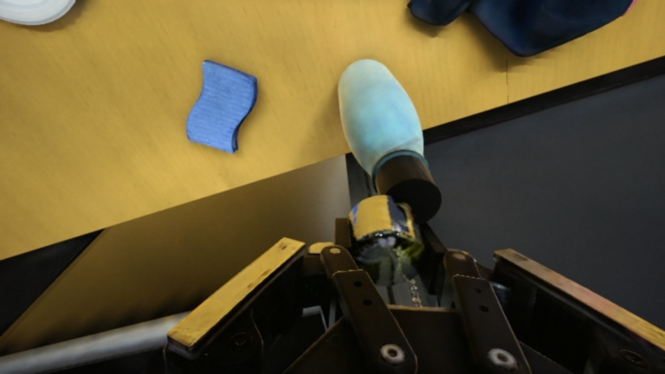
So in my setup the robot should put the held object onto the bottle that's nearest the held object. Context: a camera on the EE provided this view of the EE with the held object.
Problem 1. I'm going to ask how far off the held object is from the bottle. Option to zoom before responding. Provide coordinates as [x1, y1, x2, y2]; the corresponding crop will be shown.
[270, 90, 500, 320]
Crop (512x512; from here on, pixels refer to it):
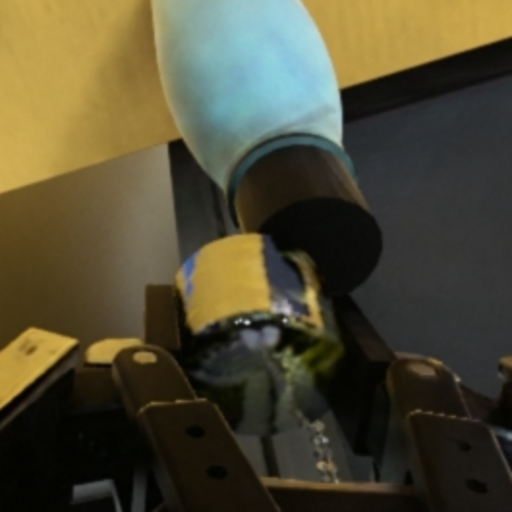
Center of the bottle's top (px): [315, 254]
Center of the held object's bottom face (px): [248, 294]
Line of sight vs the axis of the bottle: 38.6°
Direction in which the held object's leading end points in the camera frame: [0.05, -0.56, 0.83]
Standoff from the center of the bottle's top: 3.2 mm
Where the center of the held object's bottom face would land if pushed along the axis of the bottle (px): [246, 286]
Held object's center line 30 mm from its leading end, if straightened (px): [268, 381]
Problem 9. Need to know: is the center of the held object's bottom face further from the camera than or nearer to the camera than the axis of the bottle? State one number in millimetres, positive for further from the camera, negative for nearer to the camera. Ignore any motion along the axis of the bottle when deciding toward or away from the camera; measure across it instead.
4.0
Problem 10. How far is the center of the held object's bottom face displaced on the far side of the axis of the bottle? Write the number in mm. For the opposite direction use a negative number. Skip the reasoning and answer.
4.0
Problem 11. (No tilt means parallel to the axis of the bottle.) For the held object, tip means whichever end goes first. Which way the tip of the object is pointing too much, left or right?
It points too much to the right.
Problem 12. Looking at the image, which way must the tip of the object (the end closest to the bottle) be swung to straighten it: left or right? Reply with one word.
left
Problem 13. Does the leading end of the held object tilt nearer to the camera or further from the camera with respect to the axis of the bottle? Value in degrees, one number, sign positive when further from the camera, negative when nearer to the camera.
-0.4
